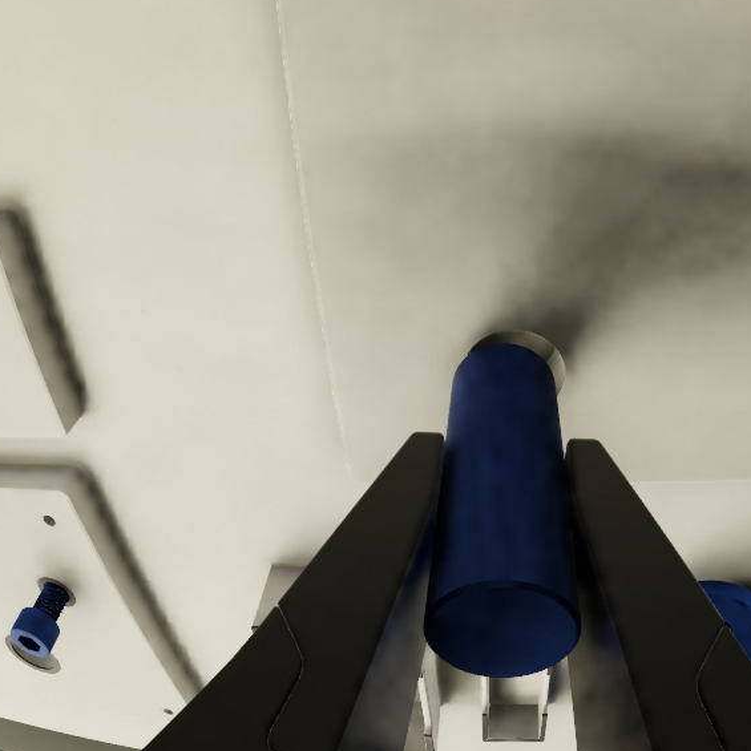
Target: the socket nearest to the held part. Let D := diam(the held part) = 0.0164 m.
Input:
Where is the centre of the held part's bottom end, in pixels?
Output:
[503, 387]
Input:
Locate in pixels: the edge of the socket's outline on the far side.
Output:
[514, 417]
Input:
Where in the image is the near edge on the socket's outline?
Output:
[512, 330]
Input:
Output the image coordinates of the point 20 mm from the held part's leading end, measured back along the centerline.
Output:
[503, 464]
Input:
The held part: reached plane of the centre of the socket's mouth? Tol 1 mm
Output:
no
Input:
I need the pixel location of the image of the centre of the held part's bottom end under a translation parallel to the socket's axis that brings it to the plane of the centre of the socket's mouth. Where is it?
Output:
[503, 373]
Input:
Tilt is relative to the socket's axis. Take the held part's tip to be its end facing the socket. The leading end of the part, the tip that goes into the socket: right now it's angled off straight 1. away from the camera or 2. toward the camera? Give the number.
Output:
1
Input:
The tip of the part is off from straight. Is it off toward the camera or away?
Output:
away
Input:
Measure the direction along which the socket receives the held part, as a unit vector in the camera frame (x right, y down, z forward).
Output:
[0.06, -0.60, 0.80]
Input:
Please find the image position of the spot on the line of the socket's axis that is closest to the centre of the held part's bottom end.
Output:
[514, 389]
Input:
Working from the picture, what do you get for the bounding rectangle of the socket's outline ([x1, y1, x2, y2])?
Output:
[462, 330, 564, 416]
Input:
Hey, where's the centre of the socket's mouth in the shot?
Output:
[513, 375]
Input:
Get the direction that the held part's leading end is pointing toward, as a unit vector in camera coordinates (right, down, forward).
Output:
[0.07, -0.57, 0.82]
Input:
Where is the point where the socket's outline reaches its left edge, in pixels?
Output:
[462, 376]
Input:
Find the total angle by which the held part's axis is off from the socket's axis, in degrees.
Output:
2
